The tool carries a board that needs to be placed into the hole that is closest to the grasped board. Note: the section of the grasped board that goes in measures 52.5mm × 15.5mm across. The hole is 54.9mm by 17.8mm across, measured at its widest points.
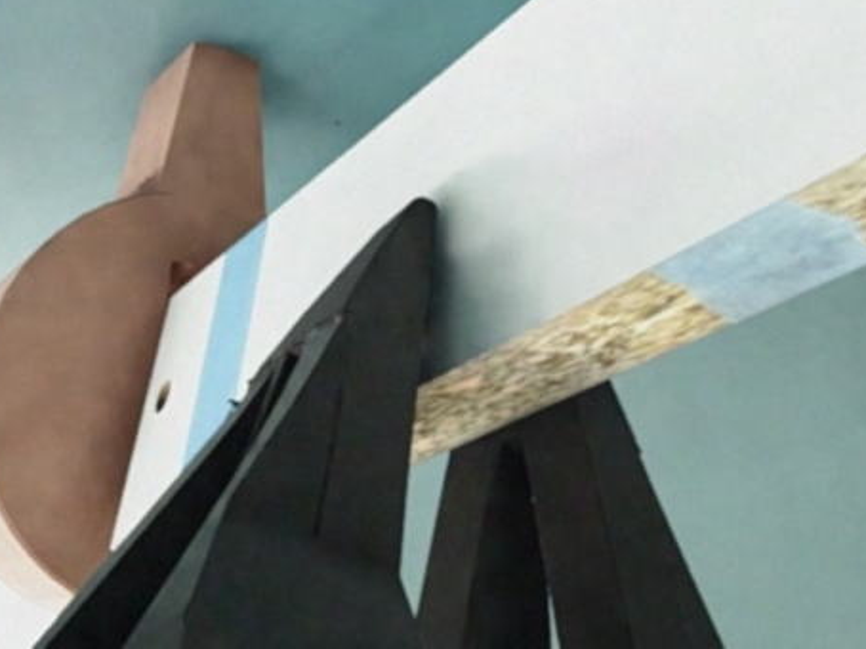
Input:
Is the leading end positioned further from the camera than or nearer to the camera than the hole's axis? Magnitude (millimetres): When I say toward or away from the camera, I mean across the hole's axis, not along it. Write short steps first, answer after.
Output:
Leading end at [177, 424], hole at [197, 390]
Gap along the axis ≈ 5.2 mm
Pushed straight in, it lands at [167, 428]
Its miss has a component of 39.8 px nearer to the camera
Scale that way ≈ 4.49 px/mm
Offset = 39.8 / 4.49 = 8.9 mm
Answer: nearer, 8.9 mm

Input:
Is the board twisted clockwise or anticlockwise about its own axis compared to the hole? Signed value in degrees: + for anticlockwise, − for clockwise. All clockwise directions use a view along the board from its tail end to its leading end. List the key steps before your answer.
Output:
Across its leading end, its midline runs from [143, 413] to [211, 434]
Matched to the hole, that would run from [142, 420] to [211, 428]
So it's rolled about 10° clockwise
Answer: -10

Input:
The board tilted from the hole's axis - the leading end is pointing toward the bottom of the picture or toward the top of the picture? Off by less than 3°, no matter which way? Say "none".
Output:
down

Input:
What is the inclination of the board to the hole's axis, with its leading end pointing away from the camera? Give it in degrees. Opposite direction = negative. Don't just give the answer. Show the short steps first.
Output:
Leading end at [177, 424]
50 mm back along its center line: [303, 342]
If it were straight, that would be at [294, 381]
The difference has a component of 22.7 px further from the camera
At about 5.05 px/mm, that's 22.7 / 5.05 = 4.5 mm
Its tail end leans asin(4.5 / 50) = 5° that way, so its leading end points nearer to the camera
Answer: -5

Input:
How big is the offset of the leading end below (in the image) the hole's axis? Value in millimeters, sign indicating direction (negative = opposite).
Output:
+5.2

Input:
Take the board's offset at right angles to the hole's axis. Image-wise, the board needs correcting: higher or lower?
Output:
Higher
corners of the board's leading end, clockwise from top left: [170, 298], [233, 321], [185, 567], [110, 548]
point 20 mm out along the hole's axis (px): [238, 372]
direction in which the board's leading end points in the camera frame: [-0.60, 0.48, 0.64]
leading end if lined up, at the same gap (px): [207, 385]
